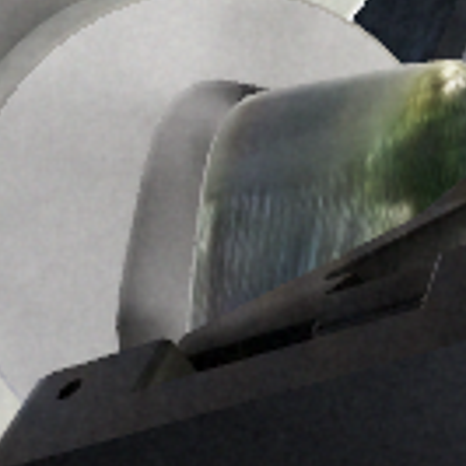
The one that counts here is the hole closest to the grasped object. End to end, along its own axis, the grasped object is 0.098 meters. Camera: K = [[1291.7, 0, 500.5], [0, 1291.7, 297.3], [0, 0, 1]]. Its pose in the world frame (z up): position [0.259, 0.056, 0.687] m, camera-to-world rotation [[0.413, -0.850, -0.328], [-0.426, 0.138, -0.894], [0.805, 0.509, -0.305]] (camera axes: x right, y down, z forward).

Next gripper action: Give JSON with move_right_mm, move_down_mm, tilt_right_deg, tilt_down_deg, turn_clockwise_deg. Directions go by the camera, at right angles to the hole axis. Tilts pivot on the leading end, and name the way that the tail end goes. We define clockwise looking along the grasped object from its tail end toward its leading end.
{"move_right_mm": -4.7, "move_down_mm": -1.0, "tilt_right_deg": -18, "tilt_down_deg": 10, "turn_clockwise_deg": 0}

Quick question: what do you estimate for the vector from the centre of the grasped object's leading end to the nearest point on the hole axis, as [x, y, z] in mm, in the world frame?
[-0.7, 3.7, -2.9]

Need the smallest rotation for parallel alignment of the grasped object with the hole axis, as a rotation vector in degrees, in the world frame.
[-13, -10, 13]

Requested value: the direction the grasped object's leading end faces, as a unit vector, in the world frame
[-0.50, -0.37, -0.79]

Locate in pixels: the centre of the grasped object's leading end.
[273, 261]

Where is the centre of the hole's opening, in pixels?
[230, 242]

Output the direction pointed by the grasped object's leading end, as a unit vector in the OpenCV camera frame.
[-0.68, -0.02, 0.73]

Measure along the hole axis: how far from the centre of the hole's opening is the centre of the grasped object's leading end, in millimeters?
15 mm

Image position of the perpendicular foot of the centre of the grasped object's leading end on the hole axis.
[249, 258]

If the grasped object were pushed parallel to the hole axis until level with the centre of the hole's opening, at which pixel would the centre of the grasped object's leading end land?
[253, 245]
